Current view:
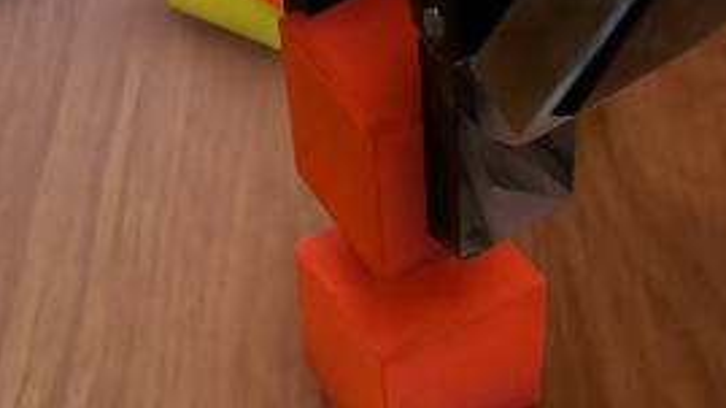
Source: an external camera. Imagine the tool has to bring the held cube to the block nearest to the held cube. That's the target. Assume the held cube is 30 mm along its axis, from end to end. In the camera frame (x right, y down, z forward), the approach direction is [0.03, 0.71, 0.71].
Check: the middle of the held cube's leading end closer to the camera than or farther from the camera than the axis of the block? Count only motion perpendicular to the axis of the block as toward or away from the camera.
Farther

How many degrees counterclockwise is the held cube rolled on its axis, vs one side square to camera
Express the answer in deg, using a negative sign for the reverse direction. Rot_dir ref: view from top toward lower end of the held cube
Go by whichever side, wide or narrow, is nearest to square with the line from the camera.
27

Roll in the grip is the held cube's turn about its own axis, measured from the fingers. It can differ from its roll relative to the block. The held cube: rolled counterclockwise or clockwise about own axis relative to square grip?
Clockwise

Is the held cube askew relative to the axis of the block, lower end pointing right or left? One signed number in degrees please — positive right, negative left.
1

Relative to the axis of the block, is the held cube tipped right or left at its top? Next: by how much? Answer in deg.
Left, 1°

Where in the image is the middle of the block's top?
[417, 261]

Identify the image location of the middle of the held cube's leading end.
[420, 193]

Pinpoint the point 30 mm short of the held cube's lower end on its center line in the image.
[412, 38]

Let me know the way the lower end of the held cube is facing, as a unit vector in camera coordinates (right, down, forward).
[0.04, 0.70, 0.71]

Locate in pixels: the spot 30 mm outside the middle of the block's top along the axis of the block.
[411, 115]

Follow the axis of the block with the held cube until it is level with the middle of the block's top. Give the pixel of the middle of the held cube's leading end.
[422, 243]
